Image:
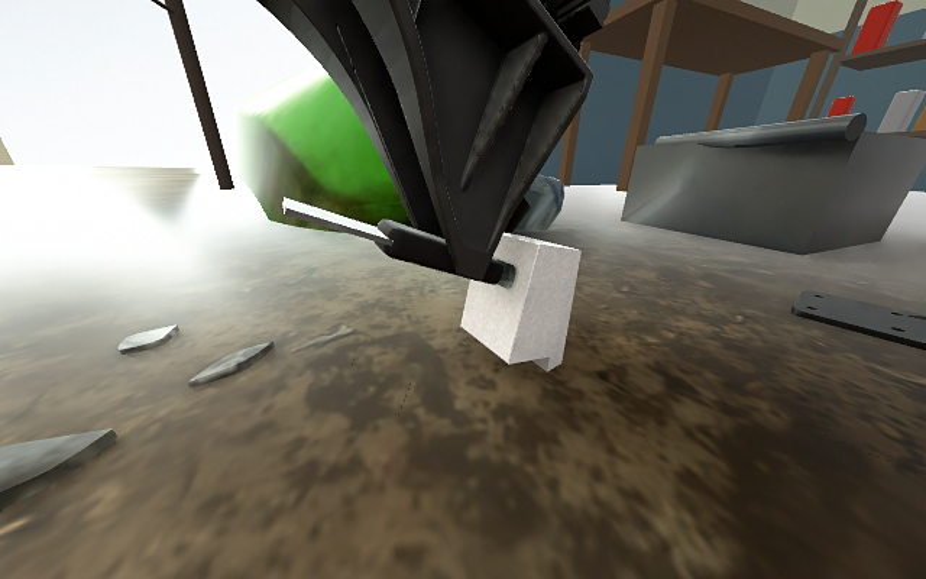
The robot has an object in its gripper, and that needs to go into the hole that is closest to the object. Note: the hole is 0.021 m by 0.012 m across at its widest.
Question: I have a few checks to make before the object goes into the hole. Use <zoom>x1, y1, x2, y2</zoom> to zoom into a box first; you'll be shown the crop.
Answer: <zoom>320, 170, 570, 420</zoom>
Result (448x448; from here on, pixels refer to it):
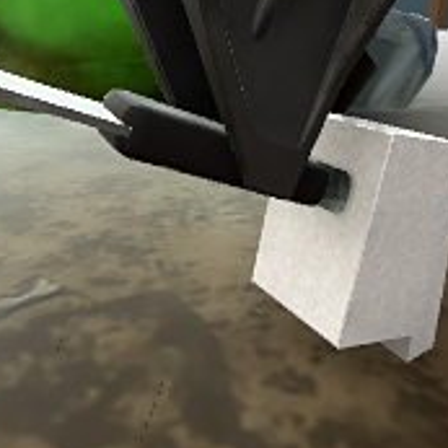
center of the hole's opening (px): [323, 185]
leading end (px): [309, 179]
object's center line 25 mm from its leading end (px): [233, 156]
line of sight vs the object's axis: 48°
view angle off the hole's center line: 48°
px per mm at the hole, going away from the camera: 2.4
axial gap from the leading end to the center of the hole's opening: 7.6 mm
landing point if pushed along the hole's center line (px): [330, 181]
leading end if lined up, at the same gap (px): [302, 184]
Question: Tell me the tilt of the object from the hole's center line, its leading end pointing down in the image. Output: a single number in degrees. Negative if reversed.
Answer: 10
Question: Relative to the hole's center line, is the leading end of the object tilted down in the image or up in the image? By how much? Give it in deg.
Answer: down, 10°
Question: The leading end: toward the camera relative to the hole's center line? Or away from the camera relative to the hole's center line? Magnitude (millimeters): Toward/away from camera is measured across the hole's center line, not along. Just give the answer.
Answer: toward, 2.9 mm
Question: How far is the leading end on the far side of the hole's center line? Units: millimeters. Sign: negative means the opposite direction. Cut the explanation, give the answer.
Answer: -2.9
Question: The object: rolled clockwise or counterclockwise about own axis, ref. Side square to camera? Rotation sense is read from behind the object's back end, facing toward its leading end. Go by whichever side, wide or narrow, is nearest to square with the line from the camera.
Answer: clockwise
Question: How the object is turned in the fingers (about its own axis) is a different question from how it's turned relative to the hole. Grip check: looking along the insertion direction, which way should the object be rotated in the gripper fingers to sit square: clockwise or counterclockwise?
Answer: Counterclockwise
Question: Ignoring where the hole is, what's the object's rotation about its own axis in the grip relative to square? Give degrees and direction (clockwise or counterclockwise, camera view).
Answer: 10° clockwise
